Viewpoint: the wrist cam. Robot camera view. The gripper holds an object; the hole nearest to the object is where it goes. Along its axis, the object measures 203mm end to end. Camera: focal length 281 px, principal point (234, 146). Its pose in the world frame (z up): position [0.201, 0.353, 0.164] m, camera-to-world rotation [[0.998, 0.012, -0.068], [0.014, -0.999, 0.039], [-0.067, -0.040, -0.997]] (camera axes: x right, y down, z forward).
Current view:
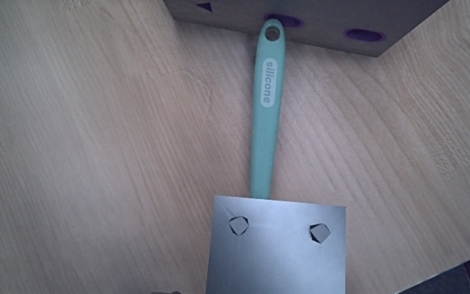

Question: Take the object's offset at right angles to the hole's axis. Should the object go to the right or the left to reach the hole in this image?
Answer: The right
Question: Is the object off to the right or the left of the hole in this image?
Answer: The left
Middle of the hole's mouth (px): (283, 20)
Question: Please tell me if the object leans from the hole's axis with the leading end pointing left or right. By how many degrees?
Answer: 8° left
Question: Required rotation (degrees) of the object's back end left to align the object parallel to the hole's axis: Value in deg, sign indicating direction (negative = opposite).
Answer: 8
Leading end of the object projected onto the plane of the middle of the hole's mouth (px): (273, 18)
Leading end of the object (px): (273, 19)
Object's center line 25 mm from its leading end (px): (269, 69)
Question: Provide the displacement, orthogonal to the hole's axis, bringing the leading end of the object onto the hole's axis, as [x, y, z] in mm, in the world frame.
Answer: [5.0, -1.0, -0.2]
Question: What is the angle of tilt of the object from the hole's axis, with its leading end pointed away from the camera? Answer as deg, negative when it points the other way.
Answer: -4
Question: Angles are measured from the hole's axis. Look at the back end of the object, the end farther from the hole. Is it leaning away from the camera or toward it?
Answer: Away
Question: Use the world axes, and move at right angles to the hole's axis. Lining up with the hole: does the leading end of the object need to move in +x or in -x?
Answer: +x
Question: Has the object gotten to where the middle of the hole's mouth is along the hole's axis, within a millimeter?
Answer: Yes
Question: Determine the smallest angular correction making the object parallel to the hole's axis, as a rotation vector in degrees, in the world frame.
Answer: [-4, 1, -8]
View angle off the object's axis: 68°
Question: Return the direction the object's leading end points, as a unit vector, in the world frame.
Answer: [0.06, 0.99, 0.08]
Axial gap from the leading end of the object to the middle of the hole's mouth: 0 mm
